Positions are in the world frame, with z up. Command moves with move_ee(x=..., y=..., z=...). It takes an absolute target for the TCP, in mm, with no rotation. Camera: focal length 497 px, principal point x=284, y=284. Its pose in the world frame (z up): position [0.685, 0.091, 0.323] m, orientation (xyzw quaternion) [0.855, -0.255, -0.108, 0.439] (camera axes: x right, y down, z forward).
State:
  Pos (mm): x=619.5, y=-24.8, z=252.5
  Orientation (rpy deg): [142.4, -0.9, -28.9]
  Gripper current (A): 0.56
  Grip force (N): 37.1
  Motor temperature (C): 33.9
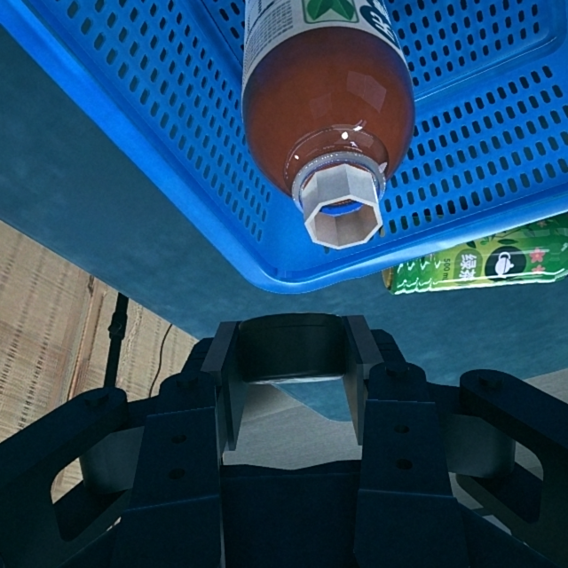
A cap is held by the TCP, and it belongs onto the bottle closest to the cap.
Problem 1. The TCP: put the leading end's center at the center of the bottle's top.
move_ee(x=638.9, y=-28.6, z=220.7)
